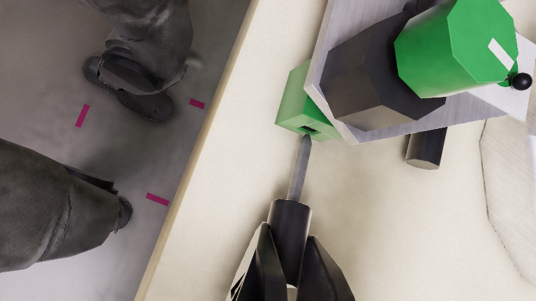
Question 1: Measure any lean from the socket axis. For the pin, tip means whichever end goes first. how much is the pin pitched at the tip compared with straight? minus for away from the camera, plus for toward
-10°
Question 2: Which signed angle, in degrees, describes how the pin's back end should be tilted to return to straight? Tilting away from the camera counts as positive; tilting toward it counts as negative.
+10°
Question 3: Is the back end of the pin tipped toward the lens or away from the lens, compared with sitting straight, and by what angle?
Toward the lens, 10°
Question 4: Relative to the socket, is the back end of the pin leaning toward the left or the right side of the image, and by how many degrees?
Toward the right side, 3 degrees
